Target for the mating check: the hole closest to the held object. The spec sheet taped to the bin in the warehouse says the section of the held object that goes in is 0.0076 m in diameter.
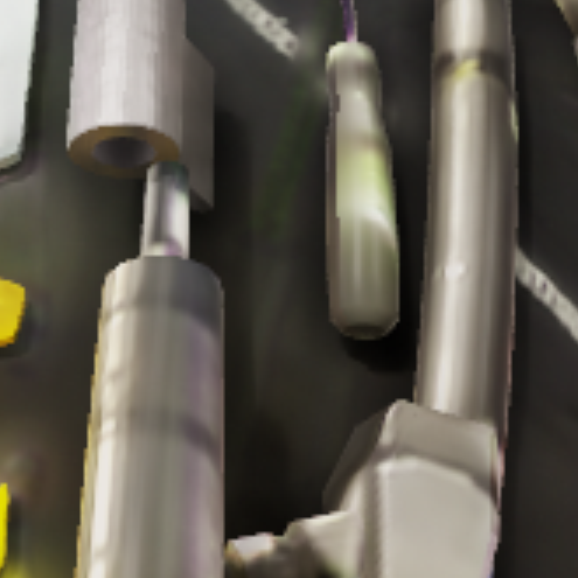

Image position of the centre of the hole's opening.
[123, 152]
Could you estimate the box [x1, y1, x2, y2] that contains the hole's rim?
[92, 137, 154, 166]
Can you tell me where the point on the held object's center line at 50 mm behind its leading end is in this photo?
[158, 400]
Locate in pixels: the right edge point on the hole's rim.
[155, 153]
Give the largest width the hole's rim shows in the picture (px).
63 px
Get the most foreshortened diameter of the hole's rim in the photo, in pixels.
30 px
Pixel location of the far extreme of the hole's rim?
[123, 167]
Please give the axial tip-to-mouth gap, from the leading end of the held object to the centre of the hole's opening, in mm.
2 mm
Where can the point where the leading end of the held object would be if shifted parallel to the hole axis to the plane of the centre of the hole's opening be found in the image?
[168, 165]
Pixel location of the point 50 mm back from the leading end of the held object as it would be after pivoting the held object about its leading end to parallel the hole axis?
[160, 430]
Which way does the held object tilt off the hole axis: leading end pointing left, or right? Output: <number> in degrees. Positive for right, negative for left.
1
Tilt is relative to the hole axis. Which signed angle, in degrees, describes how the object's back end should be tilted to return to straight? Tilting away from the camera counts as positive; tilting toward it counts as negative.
+15°
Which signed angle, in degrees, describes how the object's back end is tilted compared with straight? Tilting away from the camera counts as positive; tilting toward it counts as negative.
-15°
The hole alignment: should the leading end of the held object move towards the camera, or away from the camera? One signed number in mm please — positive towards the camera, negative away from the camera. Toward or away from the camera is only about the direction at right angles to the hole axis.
4
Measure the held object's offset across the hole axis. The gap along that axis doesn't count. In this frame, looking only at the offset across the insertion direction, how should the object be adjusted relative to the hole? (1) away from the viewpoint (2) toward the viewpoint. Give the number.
2
